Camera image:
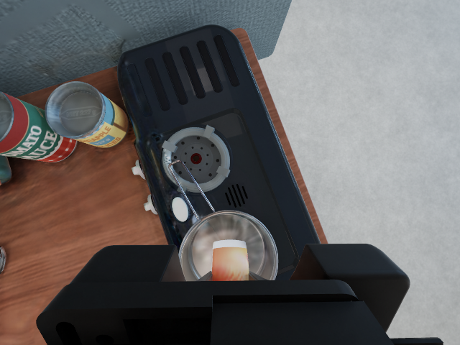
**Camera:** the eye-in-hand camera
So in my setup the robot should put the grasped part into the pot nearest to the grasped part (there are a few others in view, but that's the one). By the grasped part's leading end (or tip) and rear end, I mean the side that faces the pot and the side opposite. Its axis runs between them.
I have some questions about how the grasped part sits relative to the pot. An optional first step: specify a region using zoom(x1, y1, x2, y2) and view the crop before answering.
zoom(140, 155, 330, 345)
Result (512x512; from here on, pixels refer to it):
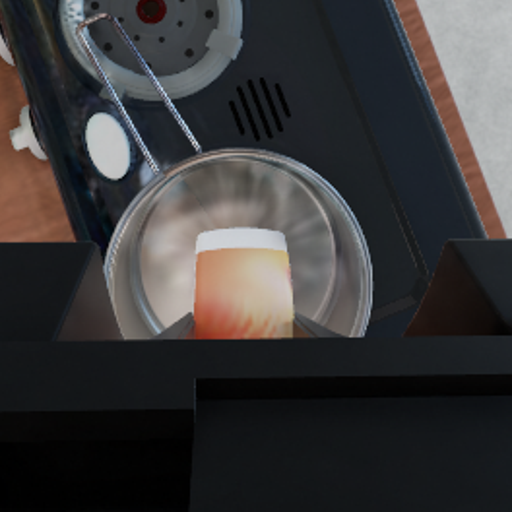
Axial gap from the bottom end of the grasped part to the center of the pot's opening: 24.4 mm
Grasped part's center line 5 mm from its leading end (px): (241, 328)
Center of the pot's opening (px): (239, 286)
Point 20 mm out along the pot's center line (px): (240, 311)
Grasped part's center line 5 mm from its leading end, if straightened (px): (241, 327)
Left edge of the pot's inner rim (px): (110, 294)
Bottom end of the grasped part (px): (240, 319)
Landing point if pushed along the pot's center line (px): (239, 288)
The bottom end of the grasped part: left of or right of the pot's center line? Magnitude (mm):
Left, 0.1 mm
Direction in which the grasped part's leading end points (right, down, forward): [-0.03, 0.03, 1.00]
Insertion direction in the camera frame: [-0.03, 0.08, 1.00]
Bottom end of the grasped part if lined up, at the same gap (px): (240, 317)
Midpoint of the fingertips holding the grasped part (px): (238, 324)
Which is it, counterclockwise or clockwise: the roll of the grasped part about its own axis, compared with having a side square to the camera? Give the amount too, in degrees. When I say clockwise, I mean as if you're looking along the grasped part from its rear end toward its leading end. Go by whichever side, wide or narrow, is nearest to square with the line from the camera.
Clockwise, 3 degrees
